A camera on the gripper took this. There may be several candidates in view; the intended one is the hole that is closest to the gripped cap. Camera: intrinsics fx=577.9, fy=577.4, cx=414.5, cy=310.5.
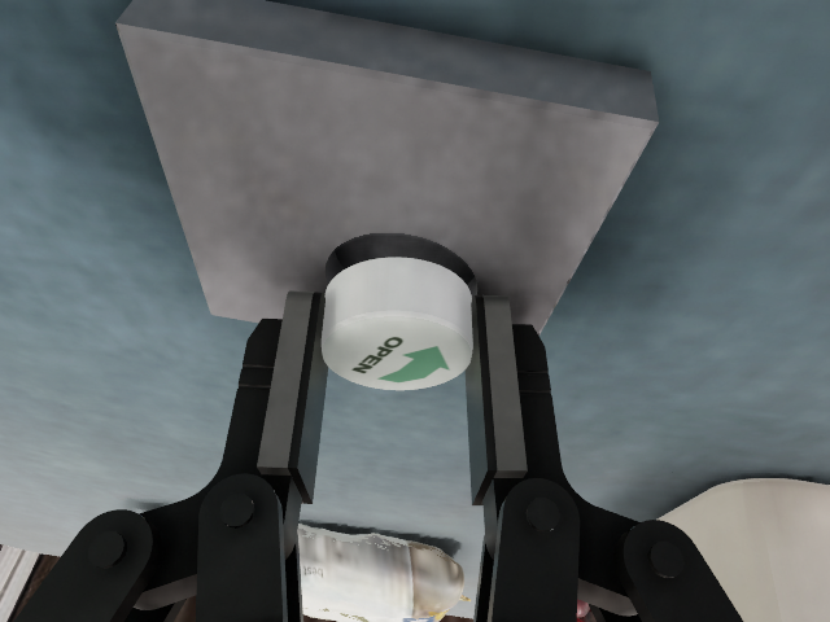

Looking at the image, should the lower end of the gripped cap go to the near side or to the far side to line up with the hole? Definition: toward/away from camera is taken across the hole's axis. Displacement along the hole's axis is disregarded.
Near side
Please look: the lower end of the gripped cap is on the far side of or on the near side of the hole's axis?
Far side
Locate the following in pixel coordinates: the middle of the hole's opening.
x=400, y=285
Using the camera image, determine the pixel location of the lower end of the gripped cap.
x=398, y=302
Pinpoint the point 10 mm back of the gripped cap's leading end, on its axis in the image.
x=397, y=342
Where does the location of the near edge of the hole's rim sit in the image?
x=409, y=234
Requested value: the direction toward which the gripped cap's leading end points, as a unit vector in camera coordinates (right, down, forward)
[0.01, -0.83, 0.55]
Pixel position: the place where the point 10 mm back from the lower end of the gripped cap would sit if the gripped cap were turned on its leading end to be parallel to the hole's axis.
x=391, y=341
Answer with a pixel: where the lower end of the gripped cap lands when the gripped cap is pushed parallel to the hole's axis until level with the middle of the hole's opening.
x=400, y=295
